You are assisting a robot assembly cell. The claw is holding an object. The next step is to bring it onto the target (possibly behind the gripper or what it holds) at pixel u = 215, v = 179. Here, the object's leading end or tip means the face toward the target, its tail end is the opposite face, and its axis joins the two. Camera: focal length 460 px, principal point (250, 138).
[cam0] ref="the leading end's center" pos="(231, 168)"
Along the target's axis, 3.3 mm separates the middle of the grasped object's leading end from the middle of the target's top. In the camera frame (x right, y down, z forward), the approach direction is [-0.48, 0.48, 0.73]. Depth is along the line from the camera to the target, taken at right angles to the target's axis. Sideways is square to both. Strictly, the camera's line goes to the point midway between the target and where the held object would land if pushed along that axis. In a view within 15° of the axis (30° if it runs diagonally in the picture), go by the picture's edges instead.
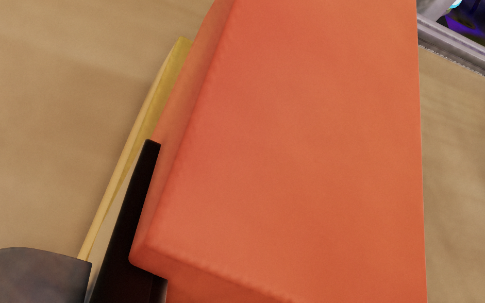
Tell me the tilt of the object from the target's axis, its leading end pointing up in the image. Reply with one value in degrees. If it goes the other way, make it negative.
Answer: -1
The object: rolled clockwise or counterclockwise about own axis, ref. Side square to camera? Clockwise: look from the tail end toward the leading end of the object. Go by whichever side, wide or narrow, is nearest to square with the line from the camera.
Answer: counterclockwise
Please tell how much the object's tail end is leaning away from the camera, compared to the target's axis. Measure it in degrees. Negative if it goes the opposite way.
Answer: 0
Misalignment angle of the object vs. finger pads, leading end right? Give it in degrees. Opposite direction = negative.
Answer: 1
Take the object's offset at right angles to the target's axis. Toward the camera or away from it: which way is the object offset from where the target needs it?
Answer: Away
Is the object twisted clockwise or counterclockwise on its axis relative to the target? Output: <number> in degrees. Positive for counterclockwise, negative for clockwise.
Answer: -2
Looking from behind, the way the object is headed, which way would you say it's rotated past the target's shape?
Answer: Clockwise.
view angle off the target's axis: 36°
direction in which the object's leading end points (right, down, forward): [-0.47, 0.49, 0.74]
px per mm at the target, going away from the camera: 3.8
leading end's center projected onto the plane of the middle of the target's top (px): (224, 175)
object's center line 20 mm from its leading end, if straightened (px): (280, 121)
